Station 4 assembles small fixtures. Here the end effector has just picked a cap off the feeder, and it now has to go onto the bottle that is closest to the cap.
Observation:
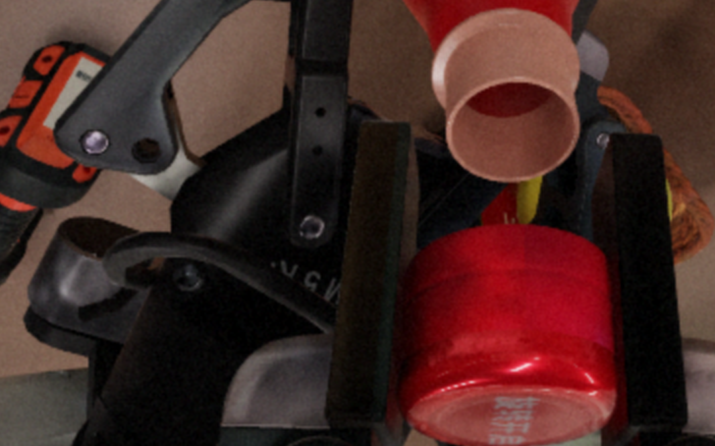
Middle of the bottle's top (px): (513,133)
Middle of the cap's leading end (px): (509,275)
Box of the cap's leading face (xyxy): [404, 222, 612, 318]
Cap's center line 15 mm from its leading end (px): (510,386)
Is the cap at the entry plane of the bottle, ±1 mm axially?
No
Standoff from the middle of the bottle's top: 35.4 mm
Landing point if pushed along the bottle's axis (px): (496,115)
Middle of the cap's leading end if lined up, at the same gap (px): (530,293)
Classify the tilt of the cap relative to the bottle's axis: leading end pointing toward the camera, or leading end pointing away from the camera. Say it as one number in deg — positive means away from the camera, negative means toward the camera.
-14
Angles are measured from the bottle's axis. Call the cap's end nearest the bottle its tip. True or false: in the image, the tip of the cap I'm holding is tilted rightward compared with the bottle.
True
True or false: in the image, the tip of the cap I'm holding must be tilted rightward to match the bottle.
False
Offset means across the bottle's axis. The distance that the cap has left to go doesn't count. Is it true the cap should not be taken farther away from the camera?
No
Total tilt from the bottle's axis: 14 degrees
